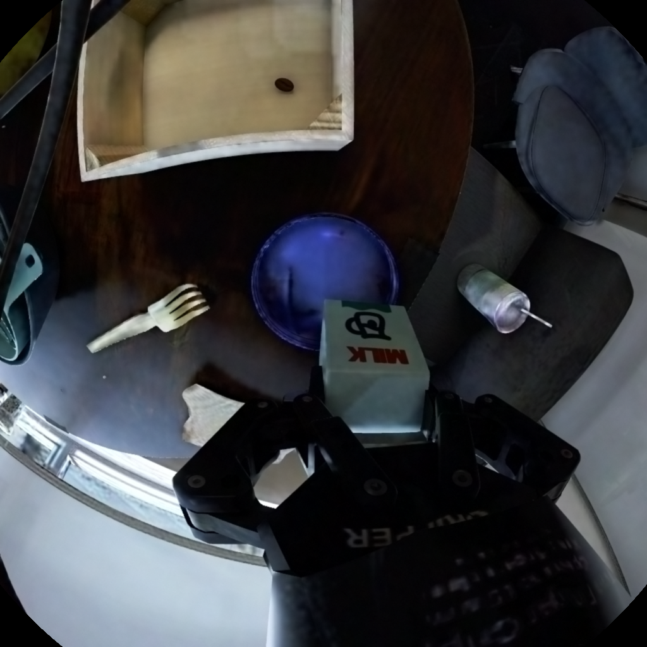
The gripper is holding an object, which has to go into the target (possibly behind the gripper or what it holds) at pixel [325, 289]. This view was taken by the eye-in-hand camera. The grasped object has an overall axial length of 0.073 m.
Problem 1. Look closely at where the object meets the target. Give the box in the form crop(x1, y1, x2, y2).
crop(180, 120, 520, 460)
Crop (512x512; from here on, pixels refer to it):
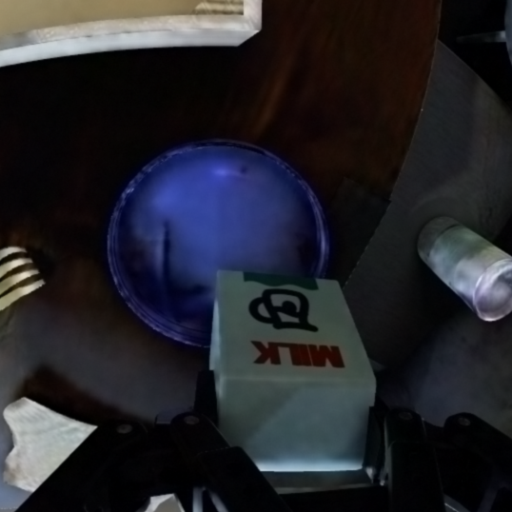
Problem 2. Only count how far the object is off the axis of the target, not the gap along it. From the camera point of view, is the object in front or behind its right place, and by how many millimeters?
Behind, 31.6 mm
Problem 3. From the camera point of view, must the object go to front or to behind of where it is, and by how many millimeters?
To front, 31.6 mm
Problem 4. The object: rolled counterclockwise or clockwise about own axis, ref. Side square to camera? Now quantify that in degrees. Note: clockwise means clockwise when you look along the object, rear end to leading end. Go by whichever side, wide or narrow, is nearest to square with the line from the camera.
Clockwise, 16 degrees
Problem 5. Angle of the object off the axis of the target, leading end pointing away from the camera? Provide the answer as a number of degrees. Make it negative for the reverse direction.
-9
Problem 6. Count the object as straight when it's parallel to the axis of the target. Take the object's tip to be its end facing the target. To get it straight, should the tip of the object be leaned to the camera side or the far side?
Lean it 9° to the far side.
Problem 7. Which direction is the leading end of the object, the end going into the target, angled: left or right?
right
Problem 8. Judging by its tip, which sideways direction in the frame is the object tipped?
Right
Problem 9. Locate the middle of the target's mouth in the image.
(219, 255)
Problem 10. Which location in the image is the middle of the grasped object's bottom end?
(270, 320)
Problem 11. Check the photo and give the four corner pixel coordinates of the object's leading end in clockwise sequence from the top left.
(217, 268), (340, 279), (312, 362), (207, 355)
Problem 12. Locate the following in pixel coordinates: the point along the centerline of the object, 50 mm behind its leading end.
(282, 412)
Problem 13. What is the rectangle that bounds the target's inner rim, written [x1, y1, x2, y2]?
[111, 146, 325, 344]
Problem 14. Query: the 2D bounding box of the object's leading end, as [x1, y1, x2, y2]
[207, 268, 340, 362]
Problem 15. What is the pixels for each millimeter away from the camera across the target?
2.2
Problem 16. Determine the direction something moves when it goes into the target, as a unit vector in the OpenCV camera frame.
[-0.03, -0.51, 0.86]
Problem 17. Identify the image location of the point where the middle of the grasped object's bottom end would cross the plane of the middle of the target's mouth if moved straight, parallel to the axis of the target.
(268, 311)
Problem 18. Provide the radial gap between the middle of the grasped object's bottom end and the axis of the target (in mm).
35.6 mm
